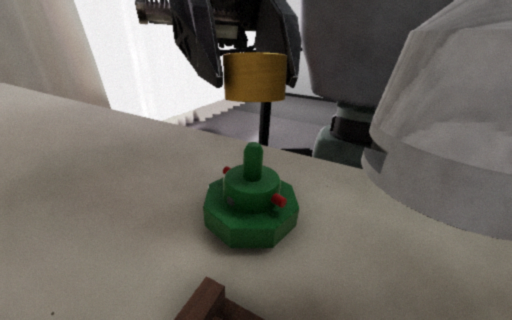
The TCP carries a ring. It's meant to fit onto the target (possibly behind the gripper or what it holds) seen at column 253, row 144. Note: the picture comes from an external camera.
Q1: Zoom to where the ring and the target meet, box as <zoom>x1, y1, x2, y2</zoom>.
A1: <zoom>150, 30, 310, 190</zoom>
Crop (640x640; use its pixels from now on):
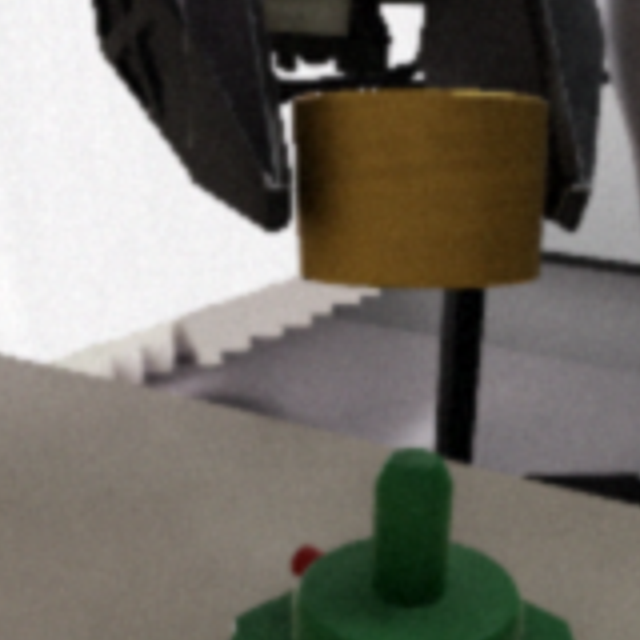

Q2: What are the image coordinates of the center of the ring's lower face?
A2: (419, 275)

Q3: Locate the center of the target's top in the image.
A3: (415, 457)

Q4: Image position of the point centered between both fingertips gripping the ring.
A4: (433, 231)

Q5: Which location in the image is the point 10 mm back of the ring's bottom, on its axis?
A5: (419, 176)

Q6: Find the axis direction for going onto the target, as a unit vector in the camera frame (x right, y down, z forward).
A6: [-0.05, 0.88, 0.47]

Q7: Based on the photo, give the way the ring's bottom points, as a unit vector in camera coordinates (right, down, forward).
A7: [-0.01, 0.93, 0.36]

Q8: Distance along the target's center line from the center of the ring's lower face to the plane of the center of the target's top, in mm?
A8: 18.2 mm

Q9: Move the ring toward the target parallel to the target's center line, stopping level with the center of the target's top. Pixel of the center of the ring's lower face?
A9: (412, 431)

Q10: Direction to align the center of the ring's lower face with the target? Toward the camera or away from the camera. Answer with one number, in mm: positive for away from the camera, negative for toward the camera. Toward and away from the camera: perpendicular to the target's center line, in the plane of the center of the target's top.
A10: -7.3

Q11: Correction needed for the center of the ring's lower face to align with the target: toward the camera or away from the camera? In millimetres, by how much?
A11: toward, 7.3 mm

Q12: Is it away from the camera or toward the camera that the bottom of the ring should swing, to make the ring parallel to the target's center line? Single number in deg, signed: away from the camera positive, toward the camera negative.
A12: +7

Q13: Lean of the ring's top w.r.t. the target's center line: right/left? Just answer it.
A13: left

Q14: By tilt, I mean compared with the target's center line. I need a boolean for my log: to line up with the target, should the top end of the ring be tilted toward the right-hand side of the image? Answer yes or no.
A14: yes

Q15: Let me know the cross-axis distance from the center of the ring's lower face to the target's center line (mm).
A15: 7.3 mm
